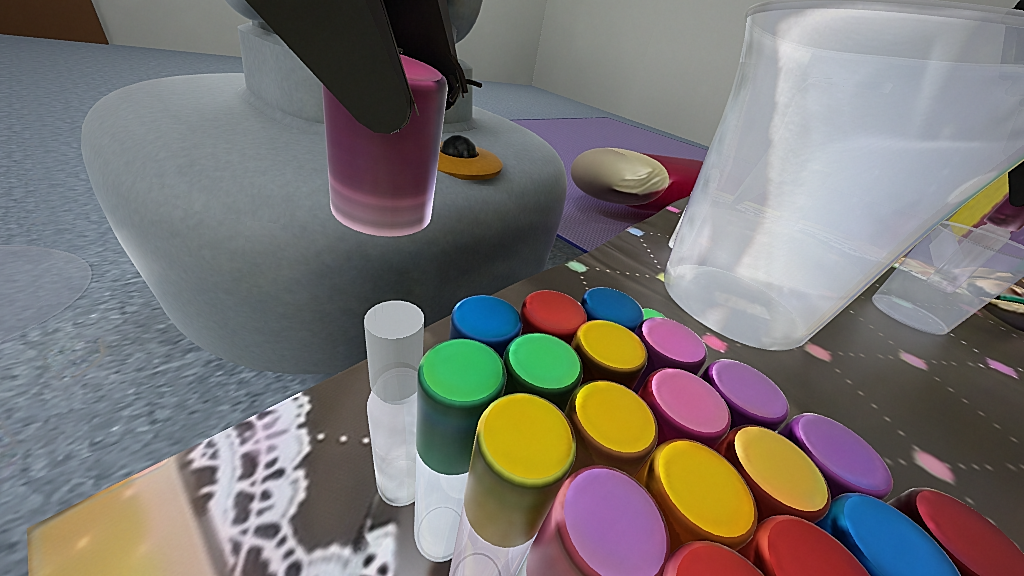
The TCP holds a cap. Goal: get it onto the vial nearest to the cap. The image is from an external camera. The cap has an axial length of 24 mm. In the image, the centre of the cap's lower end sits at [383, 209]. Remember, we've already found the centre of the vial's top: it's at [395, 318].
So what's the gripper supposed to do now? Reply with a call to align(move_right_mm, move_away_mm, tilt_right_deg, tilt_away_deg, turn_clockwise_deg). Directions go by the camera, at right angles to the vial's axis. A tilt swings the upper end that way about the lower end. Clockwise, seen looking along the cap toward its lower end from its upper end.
align(1.5, -0.9, -4, 6, 0)
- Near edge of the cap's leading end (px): [383, 237]
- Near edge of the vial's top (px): [395, 338]
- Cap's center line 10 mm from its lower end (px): [385, 156]
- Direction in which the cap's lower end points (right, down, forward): [-0.26, 0.73, 0.63]
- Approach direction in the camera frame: [-0.17, 0.80, 0.58]
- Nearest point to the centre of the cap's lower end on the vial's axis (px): [391, 212]
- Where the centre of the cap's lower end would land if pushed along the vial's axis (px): [387, 316]
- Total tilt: 7°
